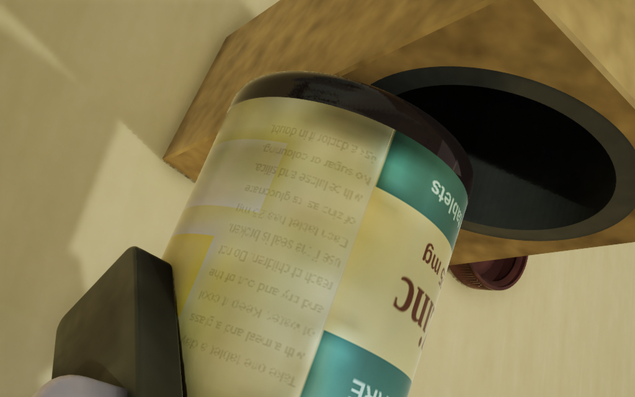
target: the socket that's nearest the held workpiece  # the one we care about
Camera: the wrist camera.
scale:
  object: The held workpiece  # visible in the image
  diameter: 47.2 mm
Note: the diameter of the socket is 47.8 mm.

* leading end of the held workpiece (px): (355, 136)
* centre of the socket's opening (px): (483, 166)
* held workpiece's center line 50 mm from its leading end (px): (257, 393)
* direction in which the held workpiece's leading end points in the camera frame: [0.34, -0.88, 0.33]
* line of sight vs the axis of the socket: 58°
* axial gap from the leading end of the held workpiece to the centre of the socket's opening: 5.5 mm
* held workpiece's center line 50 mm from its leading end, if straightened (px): (256, 388)
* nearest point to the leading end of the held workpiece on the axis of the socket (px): (477, 189)
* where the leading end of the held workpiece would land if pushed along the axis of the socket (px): (364, 113)
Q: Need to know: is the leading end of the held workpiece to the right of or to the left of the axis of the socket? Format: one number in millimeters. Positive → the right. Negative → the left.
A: -24.9
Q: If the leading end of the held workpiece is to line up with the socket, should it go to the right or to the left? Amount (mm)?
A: right, 24.9 mm
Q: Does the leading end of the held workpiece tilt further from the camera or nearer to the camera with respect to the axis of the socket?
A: nearer
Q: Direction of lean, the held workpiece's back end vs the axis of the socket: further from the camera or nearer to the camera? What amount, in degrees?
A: further, 6°
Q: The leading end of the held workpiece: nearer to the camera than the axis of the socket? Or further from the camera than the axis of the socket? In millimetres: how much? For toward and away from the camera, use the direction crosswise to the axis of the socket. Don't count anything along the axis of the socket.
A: nearer, 4.6 mm
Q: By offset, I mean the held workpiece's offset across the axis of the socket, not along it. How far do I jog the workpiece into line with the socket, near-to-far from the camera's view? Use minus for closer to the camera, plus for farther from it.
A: +4.6 mm
